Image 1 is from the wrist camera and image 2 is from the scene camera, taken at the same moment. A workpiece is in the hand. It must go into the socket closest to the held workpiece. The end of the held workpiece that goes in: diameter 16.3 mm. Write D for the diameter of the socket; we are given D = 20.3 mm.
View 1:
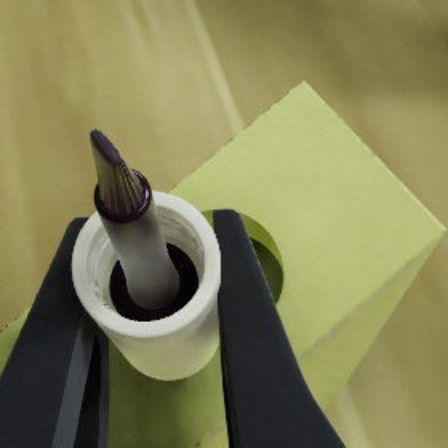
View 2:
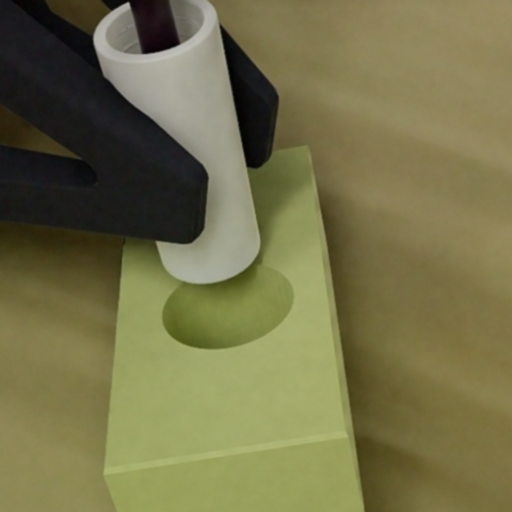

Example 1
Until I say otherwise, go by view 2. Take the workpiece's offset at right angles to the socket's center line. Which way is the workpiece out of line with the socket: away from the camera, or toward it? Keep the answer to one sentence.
It is out of line away from the camera.
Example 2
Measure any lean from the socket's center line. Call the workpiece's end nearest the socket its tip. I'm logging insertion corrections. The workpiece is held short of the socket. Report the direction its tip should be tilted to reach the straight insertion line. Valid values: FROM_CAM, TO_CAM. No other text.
TO_CAM
